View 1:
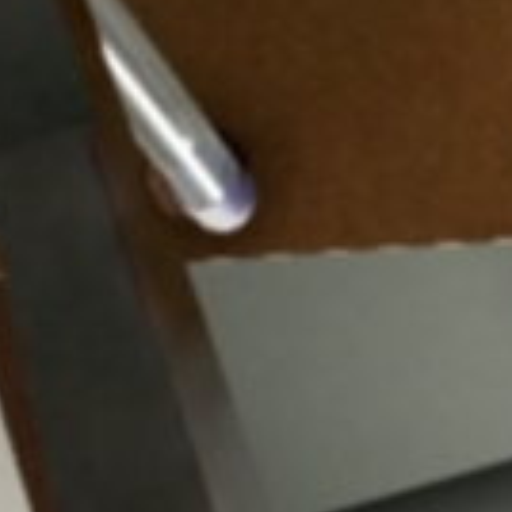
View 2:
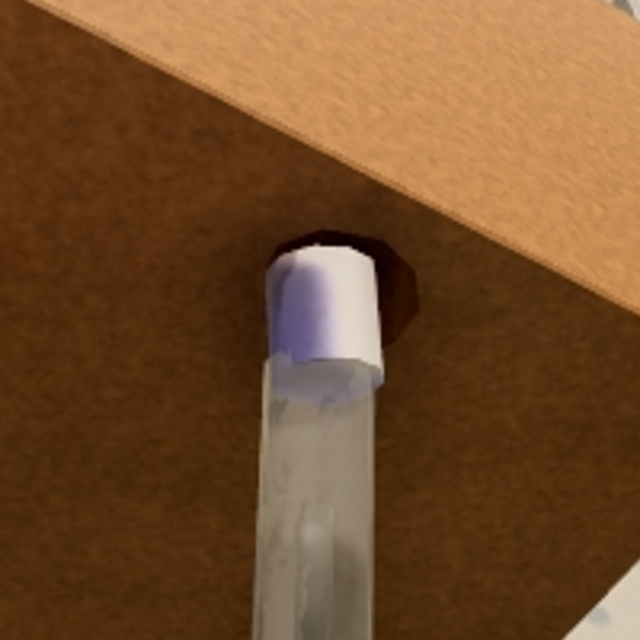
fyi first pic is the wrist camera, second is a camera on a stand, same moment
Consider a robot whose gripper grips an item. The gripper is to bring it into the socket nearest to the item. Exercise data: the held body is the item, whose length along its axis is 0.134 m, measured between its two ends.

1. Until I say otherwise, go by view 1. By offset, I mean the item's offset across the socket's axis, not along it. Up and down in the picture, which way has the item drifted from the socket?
Down
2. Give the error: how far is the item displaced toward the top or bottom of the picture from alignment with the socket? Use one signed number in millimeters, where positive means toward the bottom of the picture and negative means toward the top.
+2.9 mm
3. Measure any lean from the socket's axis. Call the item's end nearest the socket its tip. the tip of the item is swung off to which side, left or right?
right
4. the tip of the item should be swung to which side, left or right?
left
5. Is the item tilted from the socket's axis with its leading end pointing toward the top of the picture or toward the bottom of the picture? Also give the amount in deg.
down, 20°
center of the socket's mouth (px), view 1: (198,173)
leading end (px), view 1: (224,199)
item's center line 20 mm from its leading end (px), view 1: (181,144)
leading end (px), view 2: (321,268)
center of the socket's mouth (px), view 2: (338,294)
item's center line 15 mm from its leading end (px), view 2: (317,459)
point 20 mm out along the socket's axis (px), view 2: (332,475)
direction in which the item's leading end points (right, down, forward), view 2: [-0.04, -0.88, 0.47]
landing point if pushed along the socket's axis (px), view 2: (322,248)
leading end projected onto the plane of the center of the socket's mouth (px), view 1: (225,197)
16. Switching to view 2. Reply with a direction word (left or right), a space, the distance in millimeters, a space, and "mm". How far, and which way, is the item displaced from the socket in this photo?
left 1.3 mm
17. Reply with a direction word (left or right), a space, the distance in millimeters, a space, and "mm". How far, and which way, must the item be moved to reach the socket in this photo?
right 1.3 mm
